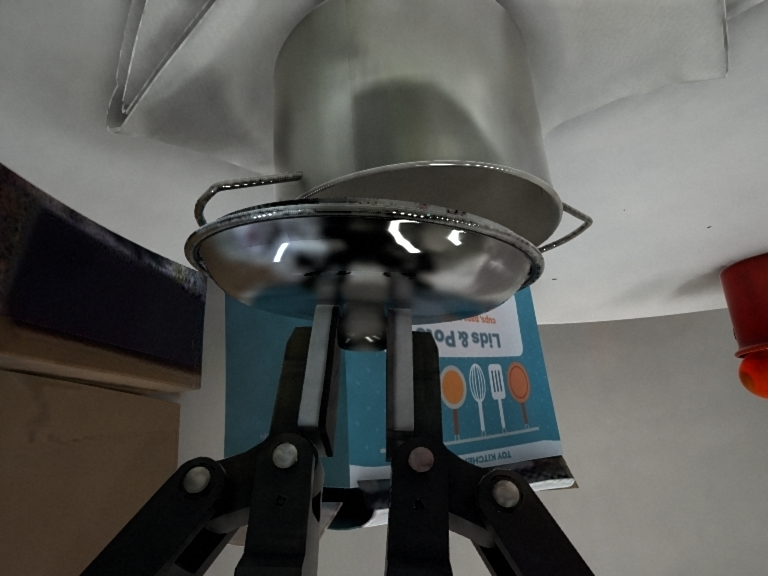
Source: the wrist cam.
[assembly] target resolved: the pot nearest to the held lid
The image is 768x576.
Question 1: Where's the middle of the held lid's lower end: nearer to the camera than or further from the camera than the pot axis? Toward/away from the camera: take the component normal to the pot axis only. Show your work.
Leading end at (366, 261), pot at (414, 242)
Gap along the axis ≈ 10.9 mm
Pushed straight on, it lands at (364, 227)
Its miss has a component of 19.1 px nearer to the camera
Scale that way ≈ 1.31 px/mm
Offset = 19.1 / 1.31 = 14.6 mm
Final answer: Nearer
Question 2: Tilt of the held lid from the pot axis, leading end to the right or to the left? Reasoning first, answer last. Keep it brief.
Leading end at (366, 261)
20 mm back along its center line: (363, 330)
If it were straight, that would be at (370, 328)
The difference has a component of 7.5 px to the left
At about 3.57 px/mm, that's 7.5 / 3.57 = 2.1 mm
Its tail end leans asin(2.1 / 20) = 6° that way, so its leading end points to the right
Final answer: Right
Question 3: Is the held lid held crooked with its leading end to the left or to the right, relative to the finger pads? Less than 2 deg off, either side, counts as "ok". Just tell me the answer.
ok
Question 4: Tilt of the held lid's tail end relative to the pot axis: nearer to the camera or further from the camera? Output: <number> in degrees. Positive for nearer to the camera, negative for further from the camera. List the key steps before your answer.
If it were straight, the held lid would be seen about 69° from end-on
It's seen about 74° from end-on
Its tail end leans 74 - 69 = 5° further from the camera, so its leading end points nearer to the camera
Final answer: -5
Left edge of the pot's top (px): (272, 254)
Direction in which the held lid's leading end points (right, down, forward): [0.03, -0.97, 0.23]
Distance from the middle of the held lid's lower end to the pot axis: 20.9 mm
